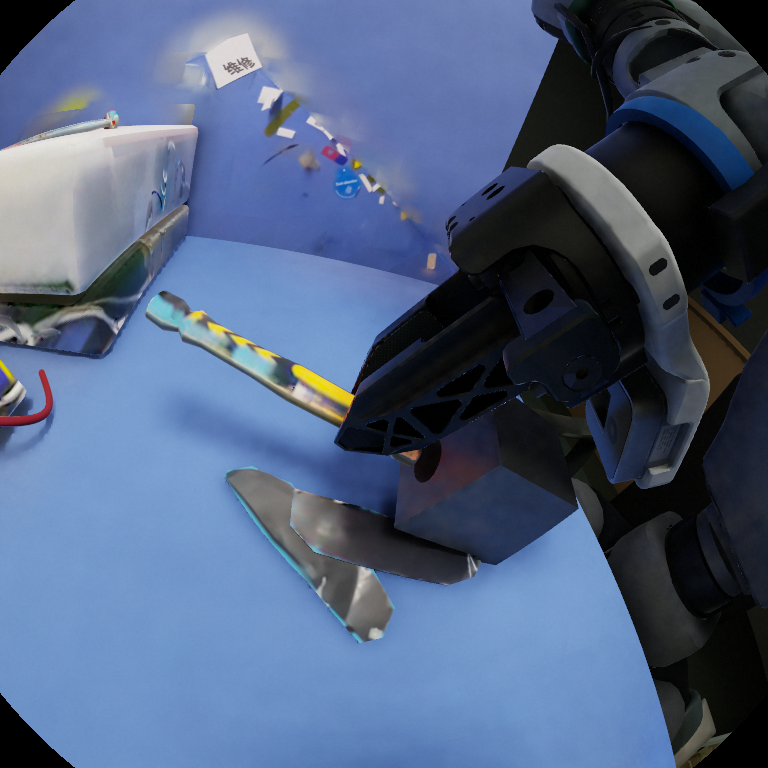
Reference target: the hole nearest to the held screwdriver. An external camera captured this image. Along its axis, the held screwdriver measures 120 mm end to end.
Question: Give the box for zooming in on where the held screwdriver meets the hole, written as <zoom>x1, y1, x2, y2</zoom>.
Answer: <zoom>210, 290, 440, 520</zoom>
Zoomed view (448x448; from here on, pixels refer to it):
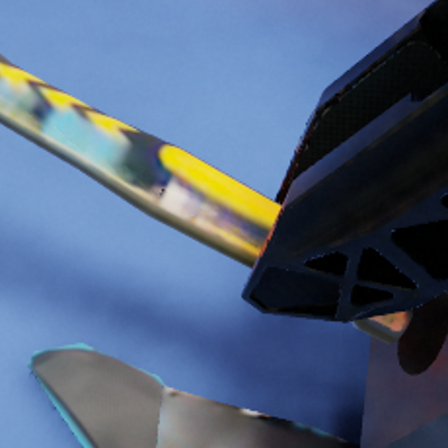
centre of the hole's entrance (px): [423, 329]
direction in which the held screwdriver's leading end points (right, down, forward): [0.84, 0.48, 0.26]
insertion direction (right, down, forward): [0.82, 0.49, 0.29]
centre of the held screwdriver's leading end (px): [399, 306]

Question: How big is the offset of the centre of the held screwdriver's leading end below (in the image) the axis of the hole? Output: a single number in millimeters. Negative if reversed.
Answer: -2.2

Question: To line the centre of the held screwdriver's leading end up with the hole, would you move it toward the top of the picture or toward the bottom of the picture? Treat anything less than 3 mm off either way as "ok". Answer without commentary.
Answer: ok
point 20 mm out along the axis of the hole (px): [347, 290]
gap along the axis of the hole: 8.7 mm
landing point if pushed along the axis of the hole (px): [431, 322]
